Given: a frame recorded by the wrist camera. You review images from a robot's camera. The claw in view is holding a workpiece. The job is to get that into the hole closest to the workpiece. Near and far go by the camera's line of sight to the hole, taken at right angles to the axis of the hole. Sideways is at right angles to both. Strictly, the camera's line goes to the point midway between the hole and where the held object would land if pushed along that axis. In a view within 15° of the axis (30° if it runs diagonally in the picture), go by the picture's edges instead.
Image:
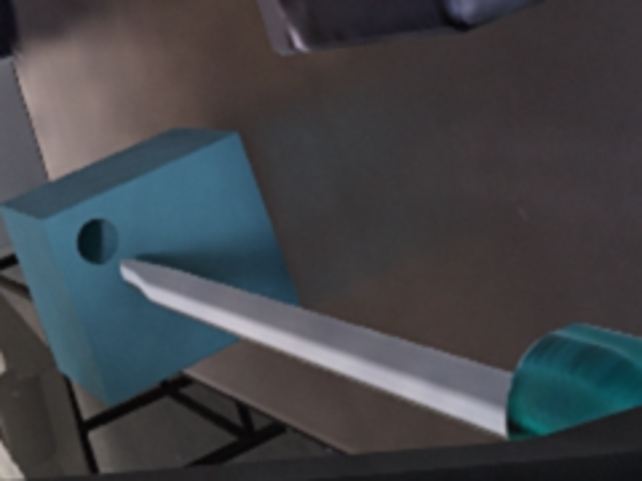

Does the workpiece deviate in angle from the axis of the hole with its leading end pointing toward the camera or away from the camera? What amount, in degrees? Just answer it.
Toward, 1°
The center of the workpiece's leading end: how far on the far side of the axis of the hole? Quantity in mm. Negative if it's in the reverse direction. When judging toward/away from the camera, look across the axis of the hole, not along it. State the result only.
+6.8
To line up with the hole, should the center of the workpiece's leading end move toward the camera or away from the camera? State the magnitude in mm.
Toward, 6.8 mm
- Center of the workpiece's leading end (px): (123, 272)
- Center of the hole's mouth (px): (98, 242)
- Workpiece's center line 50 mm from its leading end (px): (226, 312)
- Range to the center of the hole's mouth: 26.5 cm
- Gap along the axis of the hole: 3.1 mm
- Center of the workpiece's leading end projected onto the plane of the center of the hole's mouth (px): (118, 270)
